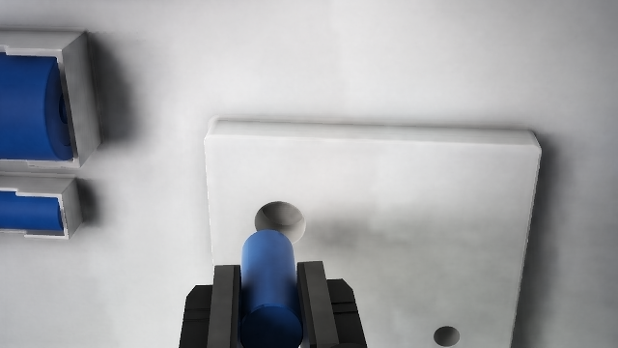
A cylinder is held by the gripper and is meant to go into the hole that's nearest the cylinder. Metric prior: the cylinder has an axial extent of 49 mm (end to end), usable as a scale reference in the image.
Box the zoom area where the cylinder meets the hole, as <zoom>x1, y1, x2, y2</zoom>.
<zoom>160, 128, 380, 348</zoom>
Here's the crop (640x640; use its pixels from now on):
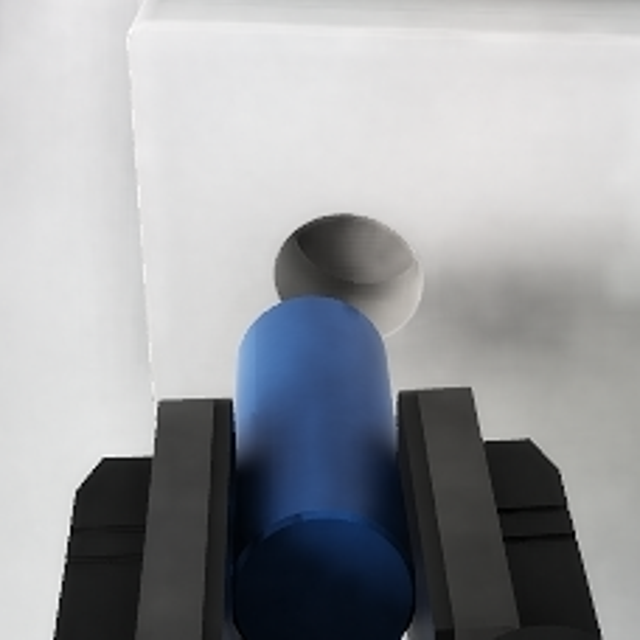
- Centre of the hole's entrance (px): (347, 279)
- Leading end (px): (311, 364)
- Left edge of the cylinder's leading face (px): (237, 350)
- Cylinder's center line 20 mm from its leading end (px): (316, 446)
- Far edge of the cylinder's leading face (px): (298, 432)
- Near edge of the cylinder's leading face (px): (326, 295)
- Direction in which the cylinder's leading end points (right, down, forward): [-0.07, -0.30, 0.95]
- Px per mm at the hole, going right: 8.8
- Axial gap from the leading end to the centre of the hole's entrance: 17.7 mm
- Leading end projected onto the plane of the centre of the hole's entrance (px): (332, 279)

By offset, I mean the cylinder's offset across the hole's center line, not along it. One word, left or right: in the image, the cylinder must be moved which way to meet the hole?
right

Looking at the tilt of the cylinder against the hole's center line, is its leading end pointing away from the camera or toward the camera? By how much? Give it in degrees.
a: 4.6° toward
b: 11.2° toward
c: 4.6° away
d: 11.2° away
d

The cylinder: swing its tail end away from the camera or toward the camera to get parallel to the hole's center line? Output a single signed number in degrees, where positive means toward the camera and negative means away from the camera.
-11.2
